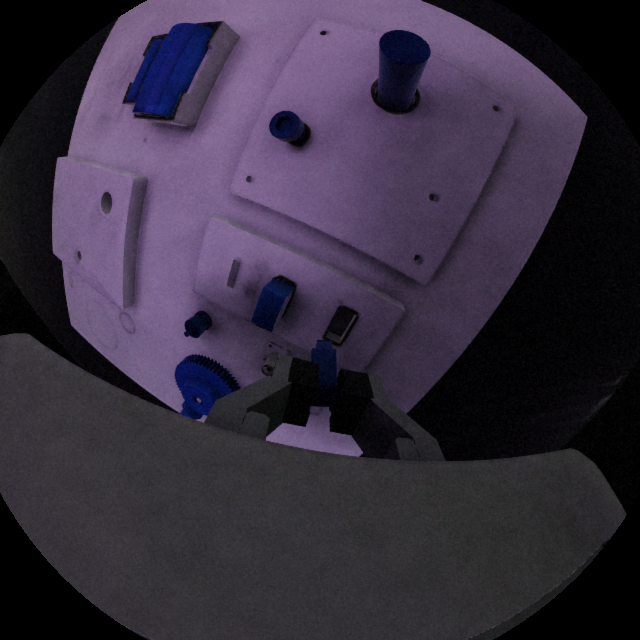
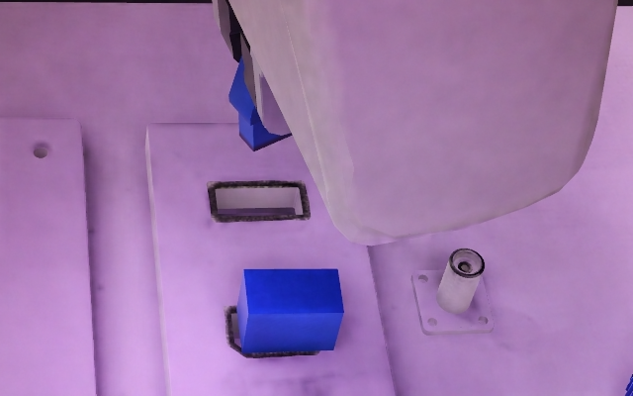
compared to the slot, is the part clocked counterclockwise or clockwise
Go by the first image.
counterclockwise
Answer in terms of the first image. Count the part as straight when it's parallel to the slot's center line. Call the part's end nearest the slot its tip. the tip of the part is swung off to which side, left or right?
left
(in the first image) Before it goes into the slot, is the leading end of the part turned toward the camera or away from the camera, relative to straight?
away
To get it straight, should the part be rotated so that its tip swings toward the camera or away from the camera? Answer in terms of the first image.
Toward the camera
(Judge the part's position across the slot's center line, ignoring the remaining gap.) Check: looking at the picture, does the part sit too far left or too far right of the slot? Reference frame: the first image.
Too far left
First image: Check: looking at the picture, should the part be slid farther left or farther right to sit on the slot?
Farther right
